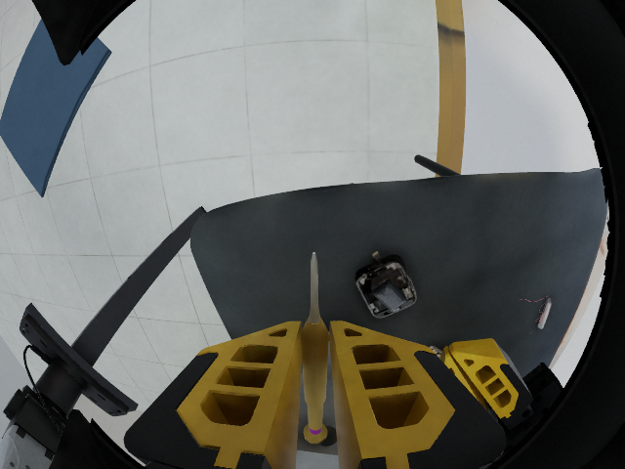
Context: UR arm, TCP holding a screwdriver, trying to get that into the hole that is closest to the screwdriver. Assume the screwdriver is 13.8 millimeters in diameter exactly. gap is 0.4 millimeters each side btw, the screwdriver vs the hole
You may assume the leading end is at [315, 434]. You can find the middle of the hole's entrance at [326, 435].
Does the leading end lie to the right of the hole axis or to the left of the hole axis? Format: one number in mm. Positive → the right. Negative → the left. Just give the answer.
-6
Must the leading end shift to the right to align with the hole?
yes
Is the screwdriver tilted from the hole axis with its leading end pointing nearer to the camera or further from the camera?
further
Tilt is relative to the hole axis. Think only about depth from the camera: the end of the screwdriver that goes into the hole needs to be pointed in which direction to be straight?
Toward the camera
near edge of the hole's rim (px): [326, 446]
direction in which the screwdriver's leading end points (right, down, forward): [0.01, 0.88, 0.47]
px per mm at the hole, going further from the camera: 1.4
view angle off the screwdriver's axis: 21°
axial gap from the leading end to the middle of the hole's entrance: 4 mm
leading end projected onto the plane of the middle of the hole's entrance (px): [315, 436]
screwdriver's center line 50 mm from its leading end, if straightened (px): [314, 391]
